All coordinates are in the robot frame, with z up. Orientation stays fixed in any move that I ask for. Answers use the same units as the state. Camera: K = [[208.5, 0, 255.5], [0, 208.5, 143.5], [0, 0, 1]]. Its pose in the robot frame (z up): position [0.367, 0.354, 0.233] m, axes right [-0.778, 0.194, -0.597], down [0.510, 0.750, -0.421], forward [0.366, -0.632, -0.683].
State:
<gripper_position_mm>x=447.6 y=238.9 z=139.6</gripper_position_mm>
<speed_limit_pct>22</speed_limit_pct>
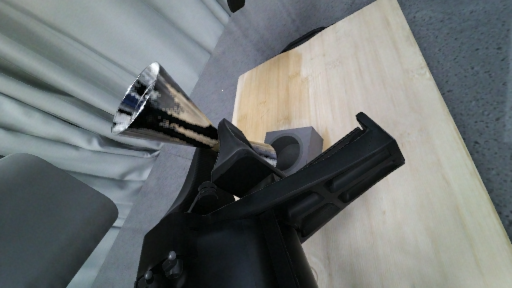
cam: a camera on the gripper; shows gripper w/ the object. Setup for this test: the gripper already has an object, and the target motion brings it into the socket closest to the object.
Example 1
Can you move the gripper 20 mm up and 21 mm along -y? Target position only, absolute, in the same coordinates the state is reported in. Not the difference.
x=447.6 y=217.9 z=159.6
